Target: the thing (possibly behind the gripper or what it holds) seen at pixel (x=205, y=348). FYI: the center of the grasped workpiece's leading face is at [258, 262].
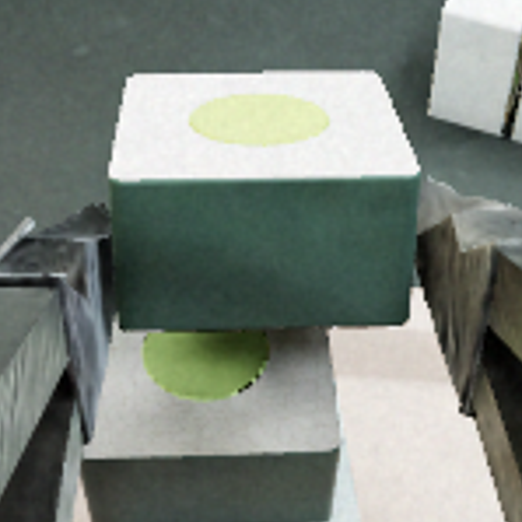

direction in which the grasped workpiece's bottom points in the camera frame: [0.00, 0.90, 0.43]
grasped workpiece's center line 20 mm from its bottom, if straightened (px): [260, 152]
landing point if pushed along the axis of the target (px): [257, 329]
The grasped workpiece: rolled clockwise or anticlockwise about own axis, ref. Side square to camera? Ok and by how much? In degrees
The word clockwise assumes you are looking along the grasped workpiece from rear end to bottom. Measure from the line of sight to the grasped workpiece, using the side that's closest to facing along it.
anticlockwise, 2.6 degrees
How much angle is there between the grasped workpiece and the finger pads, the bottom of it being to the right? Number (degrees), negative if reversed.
-0.4
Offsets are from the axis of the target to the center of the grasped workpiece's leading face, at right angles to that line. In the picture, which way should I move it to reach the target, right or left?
left
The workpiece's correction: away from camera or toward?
Toward the camera.
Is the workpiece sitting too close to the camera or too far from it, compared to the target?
Too far
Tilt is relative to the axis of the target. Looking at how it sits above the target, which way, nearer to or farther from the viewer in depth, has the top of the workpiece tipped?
Away from the viewer
